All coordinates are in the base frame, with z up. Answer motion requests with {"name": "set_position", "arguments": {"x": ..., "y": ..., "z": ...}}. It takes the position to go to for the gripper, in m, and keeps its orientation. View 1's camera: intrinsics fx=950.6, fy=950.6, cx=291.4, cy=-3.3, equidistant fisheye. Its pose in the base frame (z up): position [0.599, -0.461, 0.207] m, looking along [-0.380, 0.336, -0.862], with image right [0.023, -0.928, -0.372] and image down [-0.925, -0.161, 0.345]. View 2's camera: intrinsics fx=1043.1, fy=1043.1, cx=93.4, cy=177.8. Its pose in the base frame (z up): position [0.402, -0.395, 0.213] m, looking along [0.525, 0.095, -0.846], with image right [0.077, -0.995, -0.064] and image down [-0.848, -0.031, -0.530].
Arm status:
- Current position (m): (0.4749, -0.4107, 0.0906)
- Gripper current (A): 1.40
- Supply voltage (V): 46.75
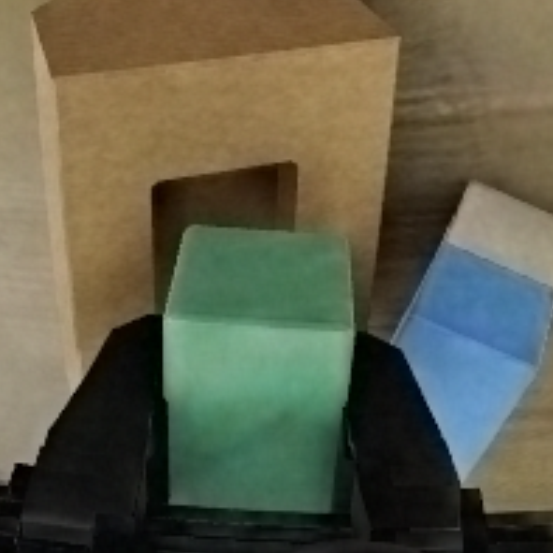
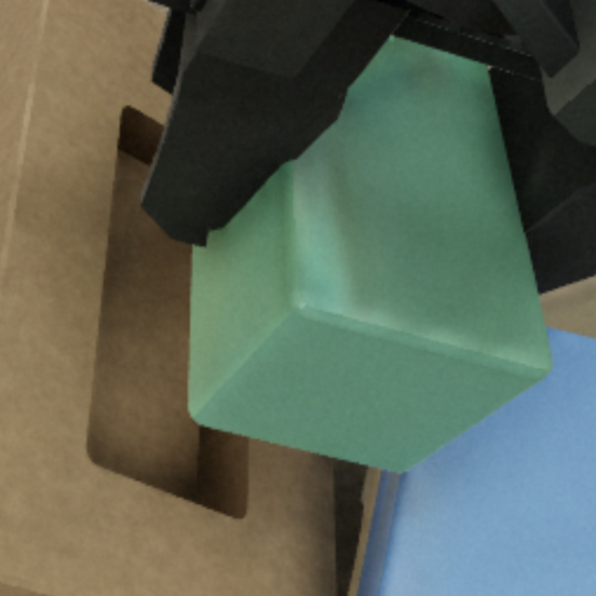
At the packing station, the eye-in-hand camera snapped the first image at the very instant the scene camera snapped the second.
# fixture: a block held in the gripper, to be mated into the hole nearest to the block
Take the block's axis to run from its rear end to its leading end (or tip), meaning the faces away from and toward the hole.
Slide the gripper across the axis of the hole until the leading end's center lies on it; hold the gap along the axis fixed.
{"name": "set_position", "arguments": {"x": 0.4748, "y": -0.4107, "z": 0.0906}}
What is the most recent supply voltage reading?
46.75 V
